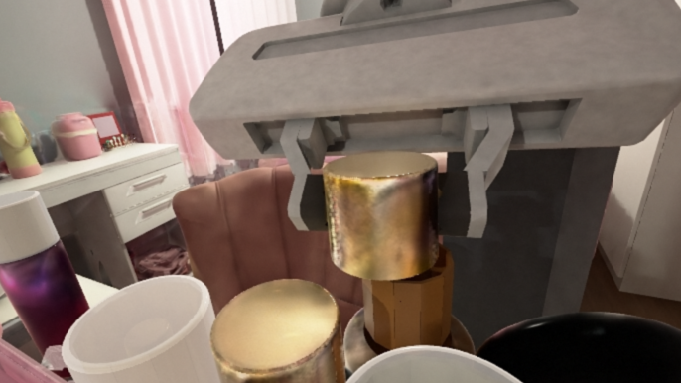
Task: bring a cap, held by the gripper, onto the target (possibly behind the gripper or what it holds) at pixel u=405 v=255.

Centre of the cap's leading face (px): [382, 250]
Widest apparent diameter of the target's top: 93 px
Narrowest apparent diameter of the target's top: 49 px
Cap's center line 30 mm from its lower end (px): [379, 174]
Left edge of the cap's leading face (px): [331, 250]
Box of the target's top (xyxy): [361, 234, 454, 283]
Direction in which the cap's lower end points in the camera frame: [0.10, 0.94, 0.32]
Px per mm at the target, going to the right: 2.7
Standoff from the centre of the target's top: 2.7 mm
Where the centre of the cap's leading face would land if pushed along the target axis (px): [383, 256]
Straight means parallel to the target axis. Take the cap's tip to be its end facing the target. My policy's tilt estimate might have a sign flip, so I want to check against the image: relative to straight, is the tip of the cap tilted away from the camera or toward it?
The tip is tilted toward the camera.
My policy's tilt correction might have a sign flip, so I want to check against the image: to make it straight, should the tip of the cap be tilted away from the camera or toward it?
The tip should be tilted away from the camera.
